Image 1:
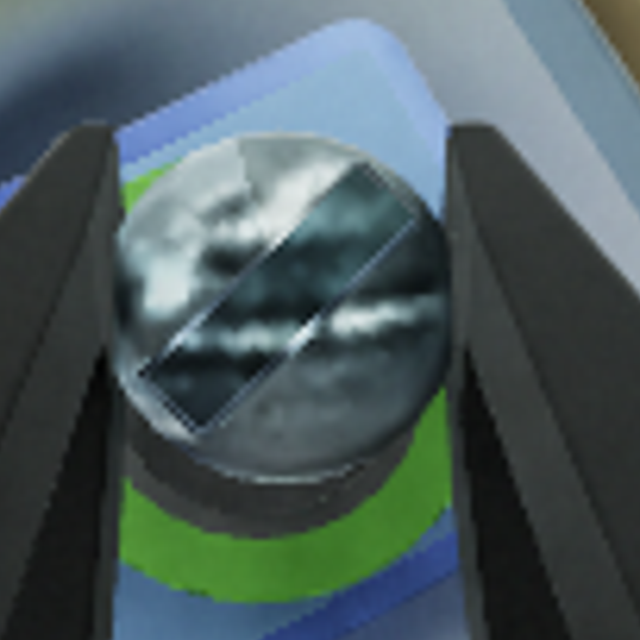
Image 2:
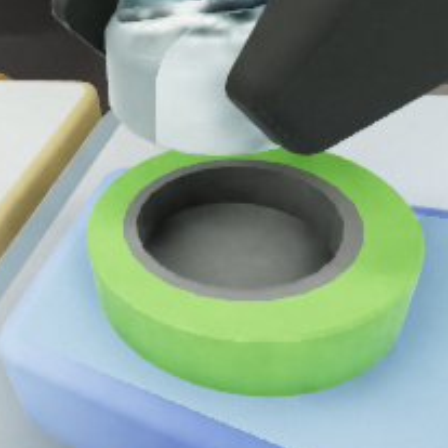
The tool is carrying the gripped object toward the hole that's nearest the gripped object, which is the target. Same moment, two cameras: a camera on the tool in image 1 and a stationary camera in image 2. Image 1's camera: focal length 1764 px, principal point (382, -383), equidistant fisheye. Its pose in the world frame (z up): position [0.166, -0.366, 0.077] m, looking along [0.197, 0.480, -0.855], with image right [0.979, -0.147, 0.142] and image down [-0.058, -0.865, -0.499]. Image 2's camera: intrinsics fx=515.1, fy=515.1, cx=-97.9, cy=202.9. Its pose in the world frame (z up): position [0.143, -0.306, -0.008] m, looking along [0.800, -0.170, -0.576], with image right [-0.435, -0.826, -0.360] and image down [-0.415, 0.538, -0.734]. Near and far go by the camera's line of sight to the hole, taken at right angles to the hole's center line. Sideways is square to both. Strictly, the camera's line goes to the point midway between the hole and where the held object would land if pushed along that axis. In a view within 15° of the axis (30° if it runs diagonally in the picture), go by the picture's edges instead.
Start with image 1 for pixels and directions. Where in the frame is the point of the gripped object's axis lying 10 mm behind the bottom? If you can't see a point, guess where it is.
(282, 301)
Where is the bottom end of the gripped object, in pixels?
(282, 319)
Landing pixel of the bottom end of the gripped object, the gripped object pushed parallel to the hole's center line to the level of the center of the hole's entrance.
(258, 352)
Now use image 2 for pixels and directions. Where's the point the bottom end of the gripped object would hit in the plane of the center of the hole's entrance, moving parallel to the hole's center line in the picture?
(220, 226)
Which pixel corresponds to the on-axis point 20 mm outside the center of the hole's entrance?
(232, 96)
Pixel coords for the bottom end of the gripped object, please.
(219, 90)
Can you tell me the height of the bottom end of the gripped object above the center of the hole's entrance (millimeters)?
22 mm
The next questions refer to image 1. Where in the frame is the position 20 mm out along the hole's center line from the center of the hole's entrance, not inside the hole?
(278, 345)
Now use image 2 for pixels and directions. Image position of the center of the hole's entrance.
(231, 221)
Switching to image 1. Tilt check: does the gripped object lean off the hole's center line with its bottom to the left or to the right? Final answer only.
right
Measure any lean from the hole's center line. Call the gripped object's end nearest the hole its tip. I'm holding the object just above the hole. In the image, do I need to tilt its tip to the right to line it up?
No
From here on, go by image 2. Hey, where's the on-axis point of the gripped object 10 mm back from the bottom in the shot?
(227, 6)
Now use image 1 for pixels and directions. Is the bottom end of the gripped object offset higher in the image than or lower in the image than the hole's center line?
higher
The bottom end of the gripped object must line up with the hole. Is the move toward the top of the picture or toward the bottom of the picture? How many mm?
down, 2 mm
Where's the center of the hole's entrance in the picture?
(256, 372)
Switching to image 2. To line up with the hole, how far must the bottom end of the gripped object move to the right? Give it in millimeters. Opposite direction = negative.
1
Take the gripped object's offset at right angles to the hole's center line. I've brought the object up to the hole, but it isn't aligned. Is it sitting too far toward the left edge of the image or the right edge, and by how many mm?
The left edge, 1 mm
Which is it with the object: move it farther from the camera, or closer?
Move it farther from the camera, 1 mm.
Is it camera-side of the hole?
Yes.
